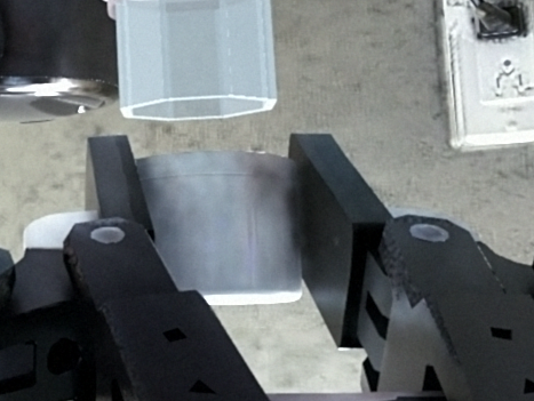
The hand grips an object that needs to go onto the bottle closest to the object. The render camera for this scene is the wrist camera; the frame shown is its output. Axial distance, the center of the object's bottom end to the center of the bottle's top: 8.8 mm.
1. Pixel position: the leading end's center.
[204, 167]
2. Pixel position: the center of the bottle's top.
[197, 109]
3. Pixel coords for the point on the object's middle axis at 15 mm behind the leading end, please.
[208, 250]
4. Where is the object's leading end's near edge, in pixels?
[203, 149]
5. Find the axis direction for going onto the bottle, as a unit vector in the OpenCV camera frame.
[-0.03, -0.99, 0.14]
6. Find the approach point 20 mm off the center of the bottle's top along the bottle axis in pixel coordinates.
[203, 228]
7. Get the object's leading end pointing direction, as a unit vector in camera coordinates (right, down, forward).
[0.00, -0.97, 0.23]
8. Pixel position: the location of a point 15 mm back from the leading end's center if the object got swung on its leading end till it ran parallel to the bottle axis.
[208, 251]
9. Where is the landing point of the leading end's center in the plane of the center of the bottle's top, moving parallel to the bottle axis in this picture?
[201, 119]
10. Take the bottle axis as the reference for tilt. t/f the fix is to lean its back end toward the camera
false
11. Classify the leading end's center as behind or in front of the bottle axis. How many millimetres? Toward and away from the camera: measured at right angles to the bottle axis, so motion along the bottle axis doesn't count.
13 mm behind
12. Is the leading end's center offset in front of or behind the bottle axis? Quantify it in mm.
13 mm behind
